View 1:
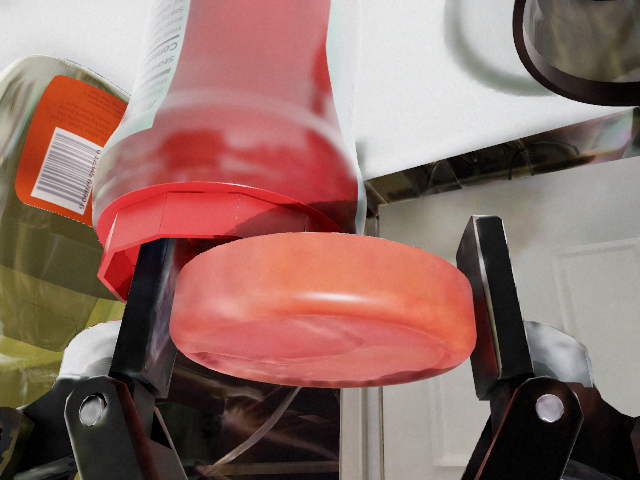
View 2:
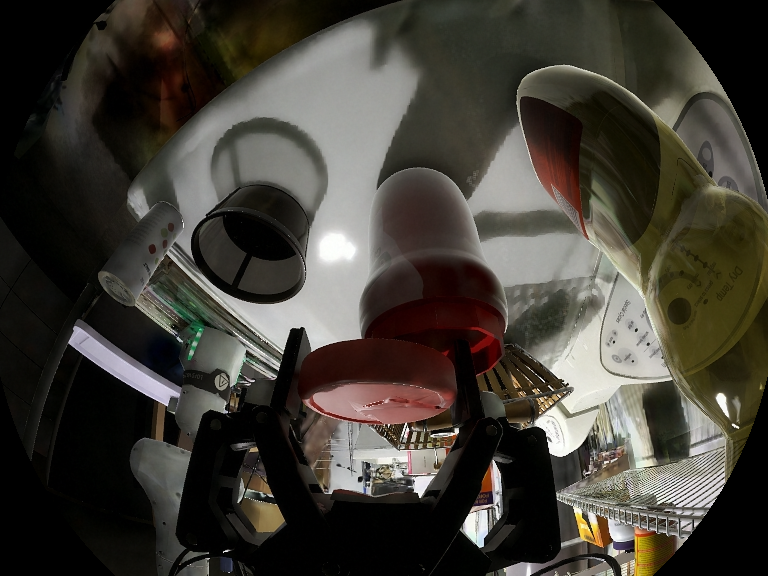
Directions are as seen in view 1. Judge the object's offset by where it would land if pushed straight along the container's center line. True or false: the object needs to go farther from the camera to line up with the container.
True
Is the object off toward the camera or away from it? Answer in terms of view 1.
toward
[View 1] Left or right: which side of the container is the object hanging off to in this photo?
right
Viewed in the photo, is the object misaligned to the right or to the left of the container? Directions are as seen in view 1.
Right
